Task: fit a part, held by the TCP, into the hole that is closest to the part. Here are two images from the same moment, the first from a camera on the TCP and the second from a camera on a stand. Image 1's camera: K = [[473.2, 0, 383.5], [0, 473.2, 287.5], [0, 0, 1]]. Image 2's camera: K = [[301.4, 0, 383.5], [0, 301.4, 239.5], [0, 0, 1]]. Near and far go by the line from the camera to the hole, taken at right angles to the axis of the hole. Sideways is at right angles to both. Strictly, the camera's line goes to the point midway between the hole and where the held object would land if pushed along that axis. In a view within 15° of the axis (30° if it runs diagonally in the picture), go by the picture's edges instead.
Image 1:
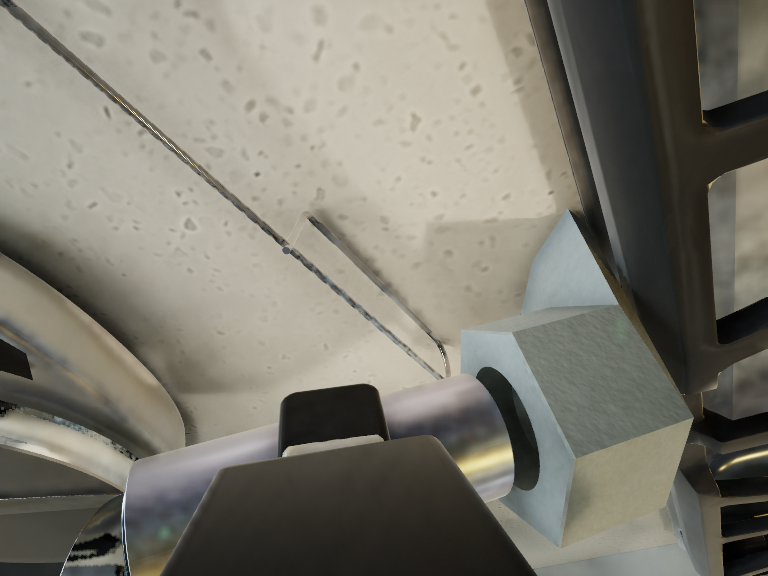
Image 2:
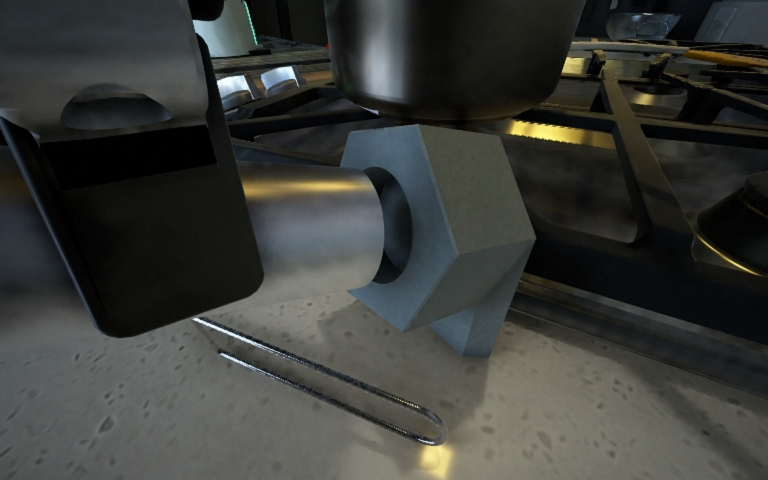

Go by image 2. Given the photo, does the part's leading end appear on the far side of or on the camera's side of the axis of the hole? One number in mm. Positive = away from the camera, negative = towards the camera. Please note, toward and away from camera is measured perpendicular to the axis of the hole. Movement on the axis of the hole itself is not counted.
0.4

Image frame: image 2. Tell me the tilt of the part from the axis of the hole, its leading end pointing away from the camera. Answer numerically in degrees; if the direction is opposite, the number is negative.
-2

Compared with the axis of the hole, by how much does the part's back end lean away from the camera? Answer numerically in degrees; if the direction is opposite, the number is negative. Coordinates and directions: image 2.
2
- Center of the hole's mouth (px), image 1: (503, 426)
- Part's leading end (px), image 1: (480, 433)
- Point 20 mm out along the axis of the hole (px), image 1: (432, 449)
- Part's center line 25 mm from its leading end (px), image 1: (388, 461)
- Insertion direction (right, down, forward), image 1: [0.95, -0.21, 0.24]
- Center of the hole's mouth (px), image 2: (373, 226)
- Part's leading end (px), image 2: (351, 228)
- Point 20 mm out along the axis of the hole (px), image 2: (303, 234)
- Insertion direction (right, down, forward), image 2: [0.81, -0.12, 0.58]
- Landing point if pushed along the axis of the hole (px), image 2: (373, 226)
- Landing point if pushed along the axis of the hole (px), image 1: (503, 425)

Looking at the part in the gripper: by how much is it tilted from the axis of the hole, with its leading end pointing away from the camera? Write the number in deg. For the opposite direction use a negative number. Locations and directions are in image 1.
3

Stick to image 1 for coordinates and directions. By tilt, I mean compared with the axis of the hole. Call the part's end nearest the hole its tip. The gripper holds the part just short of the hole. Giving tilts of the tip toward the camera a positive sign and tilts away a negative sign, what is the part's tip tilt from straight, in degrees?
-3°
